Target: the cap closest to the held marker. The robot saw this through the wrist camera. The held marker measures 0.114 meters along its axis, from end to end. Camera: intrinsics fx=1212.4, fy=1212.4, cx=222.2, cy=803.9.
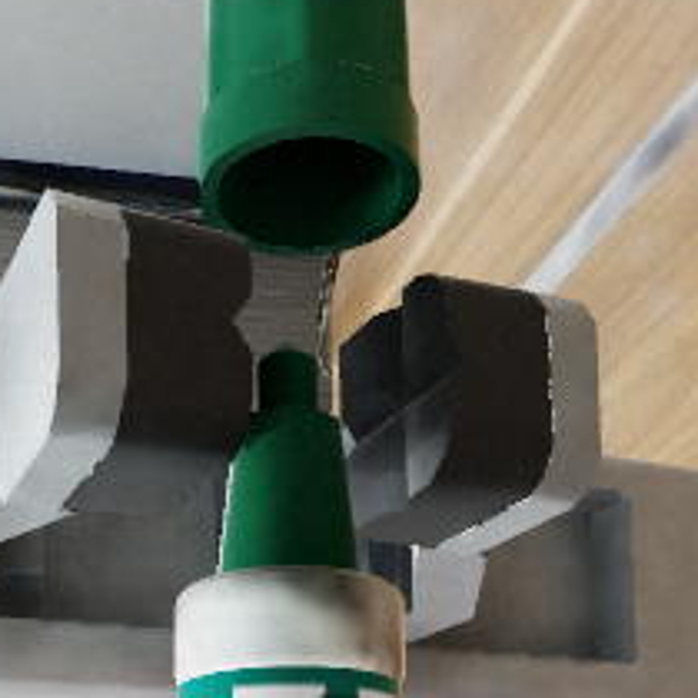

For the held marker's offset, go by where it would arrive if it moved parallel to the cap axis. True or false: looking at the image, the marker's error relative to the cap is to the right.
False
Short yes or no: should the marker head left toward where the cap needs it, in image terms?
No
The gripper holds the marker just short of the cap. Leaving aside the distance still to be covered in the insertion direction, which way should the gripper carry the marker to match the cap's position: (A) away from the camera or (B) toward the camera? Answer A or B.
A
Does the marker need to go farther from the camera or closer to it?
Farther from the camera, by 3 mm.
